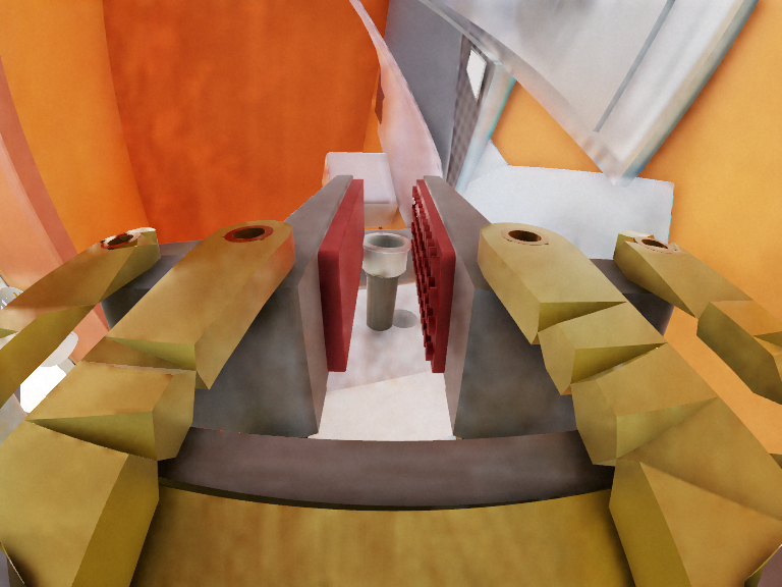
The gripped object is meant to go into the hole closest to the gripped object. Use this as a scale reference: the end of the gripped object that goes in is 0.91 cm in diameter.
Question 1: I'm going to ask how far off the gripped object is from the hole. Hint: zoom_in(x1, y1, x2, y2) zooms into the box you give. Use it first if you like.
zoom_in(290, 210, 460, 380)
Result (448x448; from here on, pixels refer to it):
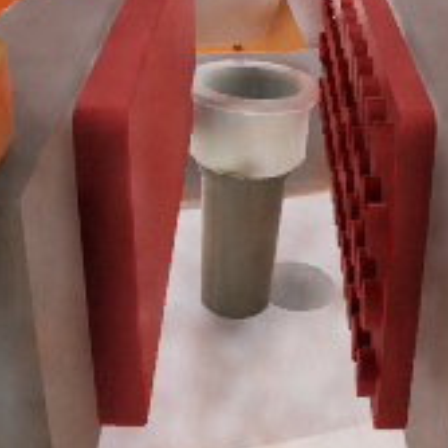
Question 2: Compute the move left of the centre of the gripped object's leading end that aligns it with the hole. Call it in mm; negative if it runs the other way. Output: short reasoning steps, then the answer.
Leading end at (234, 303), hole at (295, 285)
Gap along the axis ≈ 1.1 mm
Pushed straight in, it lands at (233, 310)
Its miss has a component of 57.9 px left
Scale that way ≈ 8.27 px/mm
Offset = 57.9 / 8.27 = 7.0 mm
Answer: -7.0
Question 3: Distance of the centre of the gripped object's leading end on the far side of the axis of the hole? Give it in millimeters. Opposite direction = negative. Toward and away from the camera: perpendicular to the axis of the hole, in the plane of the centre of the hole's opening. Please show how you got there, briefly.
Leading end at (234, 303), hole at (295, 285)
Gap along the axis ≈ 1.1 mm
Pushed straight in, it lands at (233, 310)
Its miss has a component of 32.9 px toward the camera
Scale that way ≈ 5.02 px/mm
Offset = 32.9 / 5.02 = 6.6 mm
Answer: -6.6
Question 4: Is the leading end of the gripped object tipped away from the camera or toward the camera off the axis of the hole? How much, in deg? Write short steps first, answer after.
If it were straight, the gripped object would be seen about 52° from end-on
It's seen about 59° from end-on
Its tail end leans 59 - 52 = 7° away from the camera, so its leading end points toward the camera
Answer: Toward, 7°
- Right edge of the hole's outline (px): (336, 291)
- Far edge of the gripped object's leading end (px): (237, 285)
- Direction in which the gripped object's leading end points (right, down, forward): [-0.08, 0.89, 0.45]
